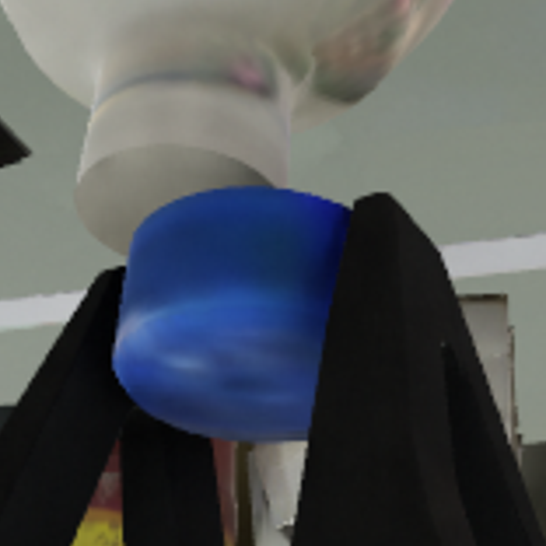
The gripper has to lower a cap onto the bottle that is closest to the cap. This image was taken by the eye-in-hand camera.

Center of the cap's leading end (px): [262, 265]
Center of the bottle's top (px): [179, 212]
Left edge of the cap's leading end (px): [129, 252]
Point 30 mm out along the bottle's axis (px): [152, 463]
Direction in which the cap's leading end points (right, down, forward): [0.02, -0.83, 0.55]
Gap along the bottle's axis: 0.0080 m
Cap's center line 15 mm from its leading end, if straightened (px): [255, 393]
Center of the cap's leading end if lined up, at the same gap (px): [172, 272]
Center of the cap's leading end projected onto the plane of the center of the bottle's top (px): [265, 205]

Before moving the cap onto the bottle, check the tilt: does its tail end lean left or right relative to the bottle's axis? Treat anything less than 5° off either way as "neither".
neither

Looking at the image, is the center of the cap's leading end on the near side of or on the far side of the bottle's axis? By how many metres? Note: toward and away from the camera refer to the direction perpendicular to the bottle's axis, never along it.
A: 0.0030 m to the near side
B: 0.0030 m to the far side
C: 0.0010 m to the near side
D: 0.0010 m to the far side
A

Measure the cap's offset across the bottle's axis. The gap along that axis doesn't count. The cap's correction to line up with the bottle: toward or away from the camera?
Away

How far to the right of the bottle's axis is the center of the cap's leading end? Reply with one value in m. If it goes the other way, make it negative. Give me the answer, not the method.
0.0095

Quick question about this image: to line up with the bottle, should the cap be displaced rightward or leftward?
It should be displaced leftward.
